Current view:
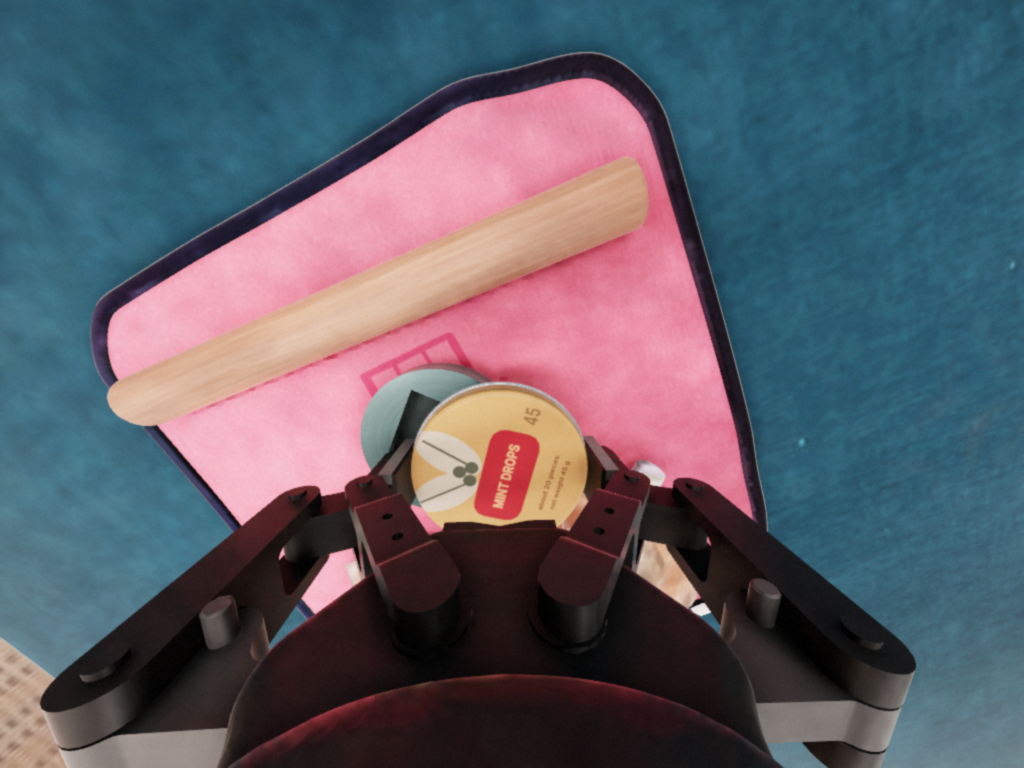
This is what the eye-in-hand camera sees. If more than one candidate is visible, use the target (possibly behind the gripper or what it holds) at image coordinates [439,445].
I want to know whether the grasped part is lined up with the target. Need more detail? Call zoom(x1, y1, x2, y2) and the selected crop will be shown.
zoom(290, 220, 780, 710)
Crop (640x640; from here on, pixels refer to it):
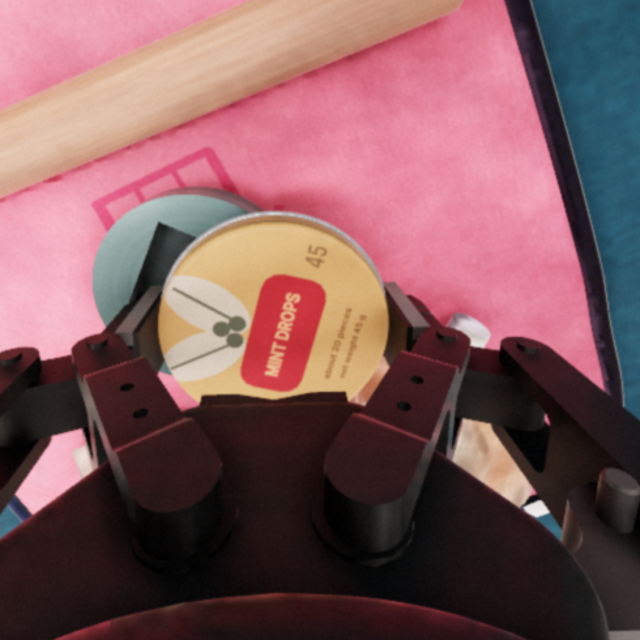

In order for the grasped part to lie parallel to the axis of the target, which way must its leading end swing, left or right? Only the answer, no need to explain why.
Right

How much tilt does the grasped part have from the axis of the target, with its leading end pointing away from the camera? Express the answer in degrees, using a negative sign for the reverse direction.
2

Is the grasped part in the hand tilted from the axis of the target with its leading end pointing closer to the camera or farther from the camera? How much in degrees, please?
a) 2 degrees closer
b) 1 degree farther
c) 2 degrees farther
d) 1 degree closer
c

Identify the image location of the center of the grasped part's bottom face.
(274, 319)

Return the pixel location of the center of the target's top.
(194, 294)

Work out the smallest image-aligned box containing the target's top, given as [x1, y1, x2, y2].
[91, 194, 297, 380]

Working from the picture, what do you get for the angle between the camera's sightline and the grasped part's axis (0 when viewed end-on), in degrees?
30 degrees

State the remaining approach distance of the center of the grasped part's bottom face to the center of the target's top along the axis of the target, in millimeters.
7.0 mm

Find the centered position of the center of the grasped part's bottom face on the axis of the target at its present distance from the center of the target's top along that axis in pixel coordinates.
(189, 304)

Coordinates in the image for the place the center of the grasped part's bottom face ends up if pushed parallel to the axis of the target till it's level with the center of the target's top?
(275, 308)

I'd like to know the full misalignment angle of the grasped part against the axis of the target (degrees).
3 degrees
